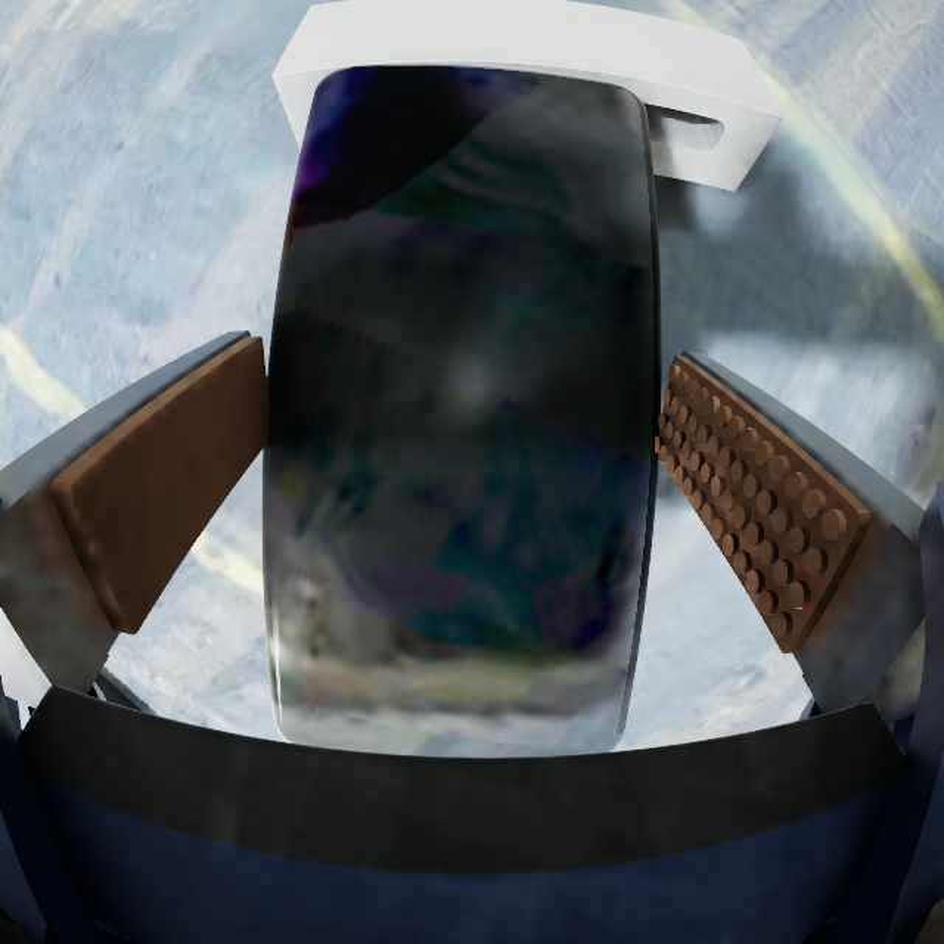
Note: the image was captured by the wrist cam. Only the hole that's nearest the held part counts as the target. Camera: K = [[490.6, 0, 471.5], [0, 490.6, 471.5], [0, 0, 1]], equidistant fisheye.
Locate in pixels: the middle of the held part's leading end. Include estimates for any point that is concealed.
(483, 73)
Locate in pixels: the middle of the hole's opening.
(583, 112)
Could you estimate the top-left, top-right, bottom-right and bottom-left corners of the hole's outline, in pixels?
(429, 84), (729, 123), (712, 153), (432, 121)
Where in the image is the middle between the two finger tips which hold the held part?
(464, 371)
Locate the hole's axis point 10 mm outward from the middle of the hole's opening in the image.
(587, 134)
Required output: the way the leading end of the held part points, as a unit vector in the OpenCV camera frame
[0.05, -1.00, -0.05]
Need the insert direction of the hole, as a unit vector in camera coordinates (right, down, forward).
[0.04, -0.98, 0.17]
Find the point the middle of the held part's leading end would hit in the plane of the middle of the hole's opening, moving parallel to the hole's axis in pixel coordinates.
(483, 62)
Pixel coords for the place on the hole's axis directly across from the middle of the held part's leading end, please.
(585, 123)
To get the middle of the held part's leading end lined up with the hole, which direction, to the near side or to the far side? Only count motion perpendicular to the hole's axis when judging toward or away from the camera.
far side
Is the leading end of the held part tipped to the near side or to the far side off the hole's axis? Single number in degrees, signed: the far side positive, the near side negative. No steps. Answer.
-12.3
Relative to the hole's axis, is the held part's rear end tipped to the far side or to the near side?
far side
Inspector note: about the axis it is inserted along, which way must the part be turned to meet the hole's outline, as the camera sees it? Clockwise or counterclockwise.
counterclockwise
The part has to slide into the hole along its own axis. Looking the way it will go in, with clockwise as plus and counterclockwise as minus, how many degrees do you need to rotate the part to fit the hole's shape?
-2.3°
